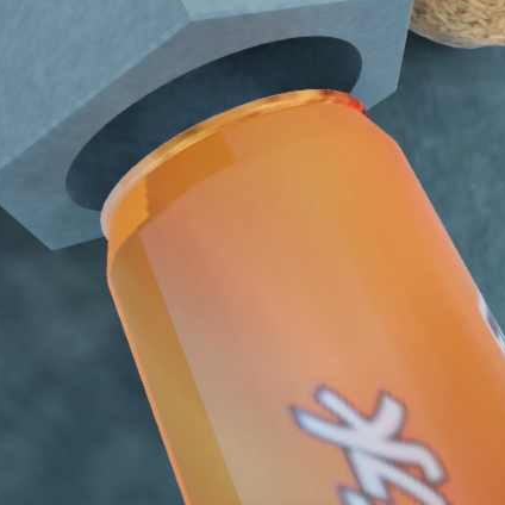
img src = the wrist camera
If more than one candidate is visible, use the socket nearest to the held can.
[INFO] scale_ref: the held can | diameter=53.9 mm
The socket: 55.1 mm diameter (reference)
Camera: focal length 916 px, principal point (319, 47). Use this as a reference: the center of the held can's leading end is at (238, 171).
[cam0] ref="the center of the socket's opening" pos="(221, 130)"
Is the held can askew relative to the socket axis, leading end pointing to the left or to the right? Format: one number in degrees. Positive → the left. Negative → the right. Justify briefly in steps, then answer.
Leading end at (238, 171)
50 mm back along its center line: (364, 452)
If it were straight, that would be at (371, 449)
The difference has a component of 6.7 px to the left
At about 6.61 px/mm, that's 6.7 / 6.61 = 1.0 mm
Its back end leans asin(1.0 / 50) = 1° that way, so its leading end points to the right
Answer: -1

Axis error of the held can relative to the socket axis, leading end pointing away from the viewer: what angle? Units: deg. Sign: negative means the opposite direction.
4

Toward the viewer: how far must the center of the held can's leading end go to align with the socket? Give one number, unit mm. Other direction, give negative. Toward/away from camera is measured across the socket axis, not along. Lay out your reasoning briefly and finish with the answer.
Leading end at (238, 171), socket at (221, 130)
Gap along the axis ≈ 6.4 mm
Pushed straight in, it lands at (223, 140)
Its miss has a component of 10.2 px away from the viewer
Scale that way ≈ 1.99 px/mm
Offset = 10.2 / 1.99 = 5.1 mm
Answer: 5.1

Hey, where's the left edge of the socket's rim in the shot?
(73, 202)

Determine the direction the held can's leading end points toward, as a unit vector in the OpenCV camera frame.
[-0.42, -0.79, 0.45]
